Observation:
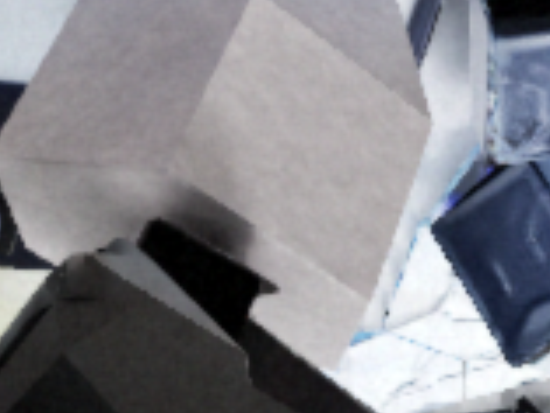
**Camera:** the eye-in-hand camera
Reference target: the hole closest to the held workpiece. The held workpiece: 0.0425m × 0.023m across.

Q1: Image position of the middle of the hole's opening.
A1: (173, 272)
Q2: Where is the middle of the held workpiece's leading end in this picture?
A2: (172, 272)
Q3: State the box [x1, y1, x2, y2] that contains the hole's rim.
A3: [78, 218, 285, 315]
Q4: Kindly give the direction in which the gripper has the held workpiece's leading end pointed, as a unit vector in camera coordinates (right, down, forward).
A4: [0.43, -0.82, 0.37]
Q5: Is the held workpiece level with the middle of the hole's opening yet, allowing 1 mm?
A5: yes
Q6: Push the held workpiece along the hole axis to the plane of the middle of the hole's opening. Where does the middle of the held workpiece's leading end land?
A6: (174, 268)
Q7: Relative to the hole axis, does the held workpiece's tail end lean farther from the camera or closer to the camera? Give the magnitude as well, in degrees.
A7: closer, 0.9°
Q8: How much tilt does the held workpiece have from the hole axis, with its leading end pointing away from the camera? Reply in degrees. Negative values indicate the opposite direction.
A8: 0.9
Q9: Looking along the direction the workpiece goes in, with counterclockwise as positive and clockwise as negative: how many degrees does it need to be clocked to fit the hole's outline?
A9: -8.3°
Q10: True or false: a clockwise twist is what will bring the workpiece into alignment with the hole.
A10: True
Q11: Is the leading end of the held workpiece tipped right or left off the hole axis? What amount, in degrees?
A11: right, 0.7°
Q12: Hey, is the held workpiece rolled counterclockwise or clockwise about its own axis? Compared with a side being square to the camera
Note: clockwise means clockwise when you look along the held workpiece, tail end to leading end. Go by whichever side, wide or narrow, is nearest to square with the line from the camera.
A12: clockwise
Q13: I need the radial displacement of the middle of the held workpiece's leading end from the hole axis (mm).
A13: 2.6 mm
